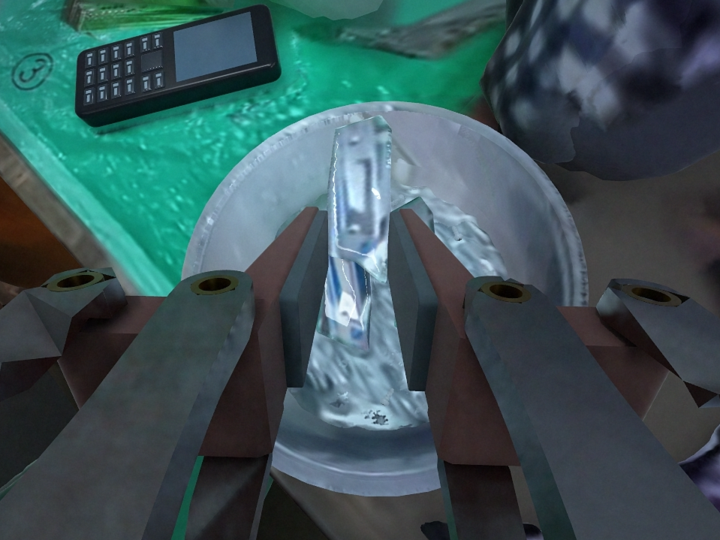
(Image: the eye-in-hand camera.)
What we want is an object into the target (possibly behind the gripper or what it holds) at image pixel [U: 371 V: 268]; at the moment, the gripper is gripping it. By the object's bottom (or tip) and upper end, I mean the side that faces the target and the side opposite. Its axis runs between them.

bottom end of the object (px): (359, 192)
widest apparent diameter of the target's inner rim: 382 px
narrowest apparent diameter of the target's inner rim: 365 px
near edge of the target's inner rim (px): (403, 479)
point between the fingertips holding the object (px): (358, 242)
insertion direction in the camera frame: [0.11, 0.26, 0.96]
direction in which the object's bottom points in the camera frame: [-0.01, 0.22, 0.98]
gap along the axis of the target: 10.9 mm
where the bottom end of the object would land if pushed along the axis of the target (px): (361, 207)
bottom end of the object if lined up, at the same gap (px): (369, 258)
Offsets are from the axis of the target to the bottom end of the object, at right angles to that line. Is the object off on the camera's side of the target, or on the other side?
the other side
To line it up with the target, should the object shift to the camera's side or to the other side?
the camera's side
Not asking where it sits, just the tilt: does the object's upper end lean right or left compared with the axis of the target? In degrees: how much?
right, 6 deg
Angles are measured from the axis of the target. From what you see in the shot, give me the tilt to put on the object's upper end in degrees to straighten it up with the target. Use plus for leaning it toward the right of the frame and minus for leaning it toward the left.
-6°
